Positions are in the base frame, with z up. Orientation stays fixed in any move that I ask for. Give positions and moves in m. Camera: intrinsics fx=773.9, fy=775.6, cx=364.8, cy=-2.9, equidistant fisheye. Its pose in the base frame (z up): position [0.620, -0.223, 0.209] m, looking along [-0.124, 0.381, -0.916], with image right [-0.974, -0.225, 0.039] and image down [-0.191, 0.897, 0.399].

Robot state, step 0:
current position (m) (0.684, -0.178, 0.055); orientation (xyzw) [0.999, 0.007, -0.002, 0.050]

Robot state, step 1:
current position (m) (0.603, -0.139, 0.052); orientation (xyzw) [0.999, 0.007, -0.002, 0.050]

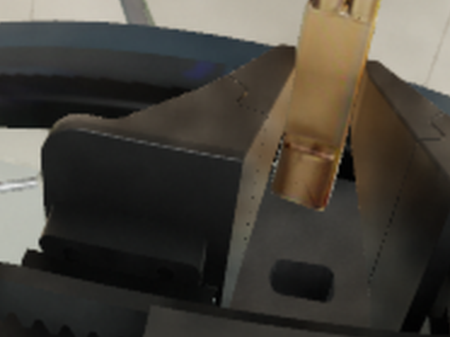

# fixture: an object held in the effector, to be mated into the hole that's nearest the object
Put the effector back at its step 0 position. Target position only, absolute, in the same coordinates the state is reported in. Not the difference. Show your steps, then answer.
Now at (0.603, -0.139, 0.052)
Move by (0.081, -0.039, 0.003)
x: 0.603 + 0.081 = 0.684
y: -0.139 - 0.039 = -0.178
z: 0.052 + 0.003 = 0.055
Answer: (0.684, -0.178, 0.055)
